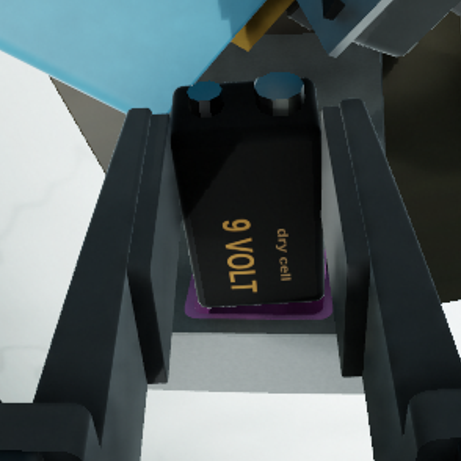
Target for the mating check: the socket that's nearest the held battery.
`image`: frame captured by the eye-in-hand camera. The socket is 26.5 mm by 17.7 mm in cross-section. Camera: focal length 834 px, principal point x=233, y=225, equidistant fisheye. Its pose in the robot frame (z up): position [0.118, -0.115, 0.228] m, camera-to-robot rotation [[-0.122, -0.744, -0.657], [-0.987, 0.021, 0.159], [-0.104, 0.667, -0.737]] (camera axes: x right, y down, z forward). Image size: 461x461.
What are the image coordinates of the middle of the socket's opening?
x=261, y=282

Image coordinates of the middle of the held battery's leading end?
x=260, y=277

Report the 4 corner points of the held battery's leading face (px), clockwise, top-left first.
x=201, y=252, x=319, y=244, x=325, y=304, x=198, y=312

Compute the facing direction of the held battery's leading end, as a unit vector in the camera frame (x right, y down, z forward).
[0.09, 0.71, 0.70]

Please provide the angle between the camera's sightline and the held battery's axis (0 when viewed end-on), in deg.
42

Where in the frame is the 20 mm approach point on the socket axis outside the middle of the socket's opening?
x=251, y=210

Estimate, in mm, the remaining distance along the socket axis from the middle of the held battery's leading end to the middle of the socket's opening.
1.5 mm

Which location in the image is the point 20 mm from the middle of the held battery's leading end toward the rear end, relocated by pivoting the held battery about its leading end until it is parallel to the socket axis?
x=250, y=204

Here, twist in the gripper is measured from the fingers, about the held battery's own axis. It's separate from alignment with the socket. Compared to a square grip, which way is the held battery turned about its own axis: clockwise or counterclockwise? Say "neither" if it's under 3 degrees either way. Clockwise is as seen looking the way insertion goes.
neither

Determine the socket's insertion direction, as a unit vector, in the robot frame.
[-1.00, 0.00, 0.00]

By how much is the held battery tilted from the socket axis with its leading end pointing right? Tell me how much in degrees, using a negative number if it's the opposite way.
-2

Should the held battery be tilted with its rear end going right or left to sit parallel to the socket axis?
left

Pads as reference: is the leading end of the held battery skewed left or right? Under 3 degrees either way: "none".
none

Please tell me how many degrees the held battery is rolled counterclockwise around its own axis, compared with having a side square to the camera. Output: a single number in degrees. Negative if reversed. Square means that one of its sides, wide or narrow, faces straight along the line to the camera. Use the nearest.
-3

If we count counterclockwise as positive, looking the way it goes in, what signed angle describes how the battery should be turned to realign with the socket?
-7°

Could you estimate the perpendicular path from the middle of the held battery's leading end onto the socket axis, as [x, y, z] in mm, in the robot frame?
[0.0, 0.1, 0.0]

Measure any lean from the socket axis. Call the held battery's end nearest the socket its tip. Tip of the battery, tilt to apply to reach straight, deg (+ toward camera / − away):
4°
